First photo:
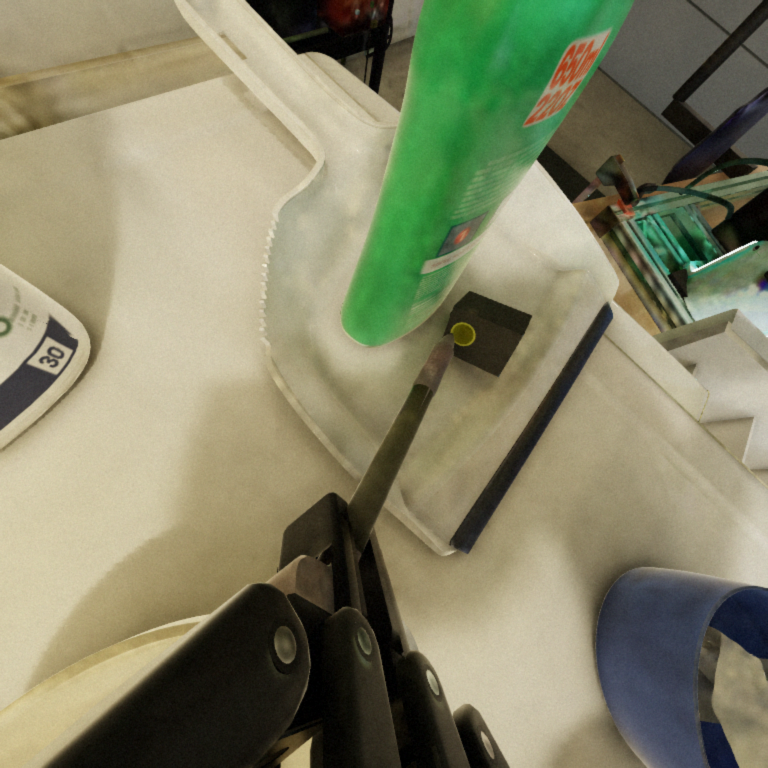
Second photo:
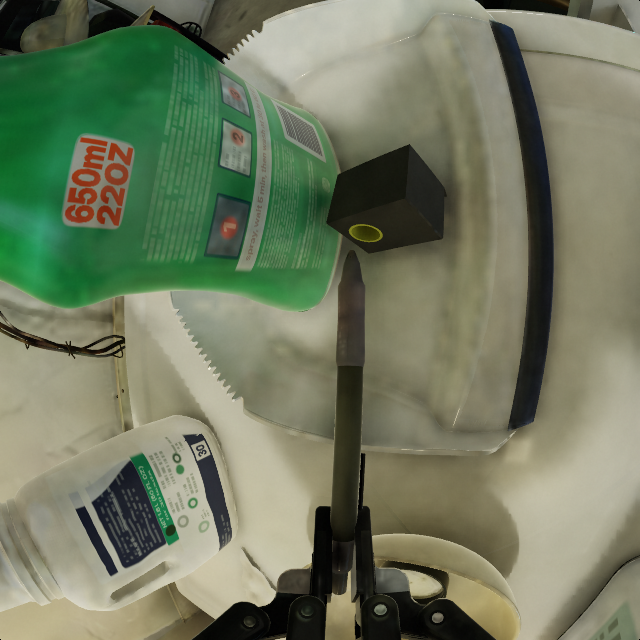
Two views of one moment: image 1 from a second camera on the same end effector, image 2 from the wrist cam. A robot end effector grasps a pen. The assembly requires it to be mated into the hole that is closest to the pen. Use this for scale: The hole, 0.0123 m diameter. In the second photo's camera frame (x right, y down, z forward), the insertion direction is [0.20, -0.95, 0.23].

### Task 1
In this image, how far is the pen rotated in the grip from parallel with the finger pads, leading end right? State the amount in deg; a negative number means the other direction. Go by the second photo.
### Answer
1

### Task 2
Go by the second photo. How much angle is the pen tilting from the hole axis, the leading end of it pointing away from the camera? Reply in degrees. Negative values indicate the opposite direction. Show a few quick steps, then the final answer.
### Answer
If it were straight, the pen would be seen about 63° from end-on
It's seen about 63° from end-on
Its rear end leans 63 - 63 = 0°
Final answer: 0
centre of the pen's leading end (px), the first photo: (451, 334)
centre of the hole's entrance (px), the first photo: (462, 334)
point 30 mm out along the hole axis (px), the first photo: (443, 358)
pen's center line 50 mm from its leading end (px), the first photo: (420, 395)
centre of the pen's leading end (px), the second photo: (351, 251)
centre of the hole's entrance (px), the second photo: (365, 233)
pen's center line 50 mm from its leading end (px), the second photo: (350, 372)
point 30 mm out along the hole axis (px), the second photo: (354, 299)
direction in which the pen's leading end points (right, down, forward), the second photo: [0.04, -0.97, 0.25]
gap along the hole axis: 8.7 mm
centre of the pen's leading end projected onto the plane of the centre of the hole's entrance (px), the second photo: (355, 233)
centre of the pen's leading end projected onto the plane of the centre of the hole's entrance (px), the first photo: (456, 328)

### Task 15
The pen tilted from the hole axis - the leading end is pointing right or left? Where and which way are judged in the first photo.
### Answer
left

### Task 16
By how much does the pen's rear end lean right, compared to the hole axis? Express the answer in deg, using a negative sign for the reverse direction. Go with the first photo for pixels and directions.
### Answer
6
